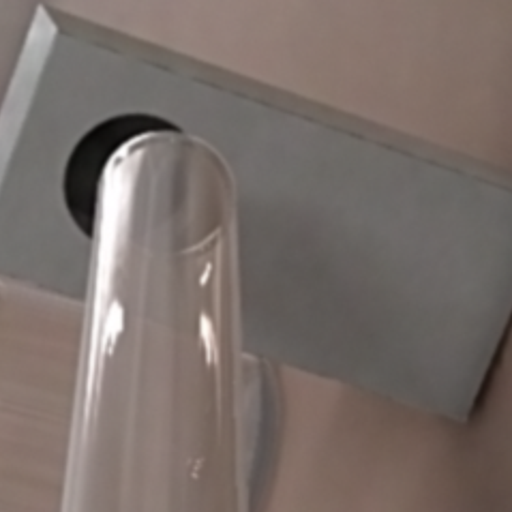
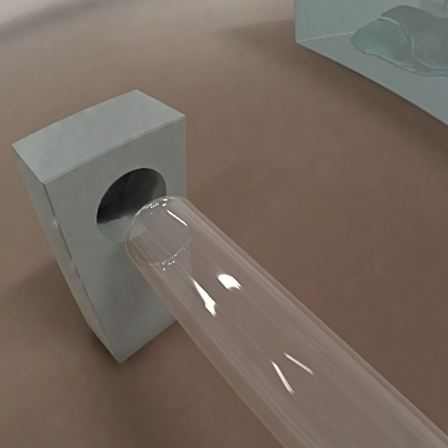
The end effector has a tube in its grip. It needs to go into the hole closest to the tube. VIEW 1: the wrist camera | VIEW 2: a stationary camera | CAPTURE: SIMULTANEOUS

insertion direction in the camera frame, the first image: [-0.18, -0.29, 0.94]
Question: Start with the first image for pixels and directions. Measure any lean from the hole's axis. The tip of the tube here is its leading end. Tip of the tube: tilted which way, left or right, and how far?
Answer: 10° to the right
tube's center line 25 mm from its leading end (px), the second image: [226, 301]
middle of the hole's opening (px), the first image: [133, 183]
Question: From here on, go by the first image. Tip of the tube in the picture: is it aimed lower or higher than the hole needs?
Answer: higher
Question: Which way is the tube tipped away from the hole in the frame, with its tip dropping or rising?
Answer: rising
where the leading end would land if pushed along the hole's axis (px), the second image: [139, 212]
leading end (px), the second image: [161, 231]
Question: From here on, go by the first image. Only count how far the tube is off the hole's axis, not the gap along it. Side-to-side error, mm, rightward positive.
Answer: 3.1 mm
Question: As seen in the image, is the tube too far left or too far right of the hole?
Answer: Too far right
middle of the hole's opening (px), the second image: [133, 206]
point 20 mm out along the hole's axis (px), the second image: [188, 255]
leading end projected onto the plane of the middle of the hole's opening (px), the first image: [156, 179]
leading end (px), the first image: [167, 196]
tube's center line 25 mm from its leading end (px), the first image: [164, 267]
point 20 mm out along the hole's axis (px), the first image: [157, 221]
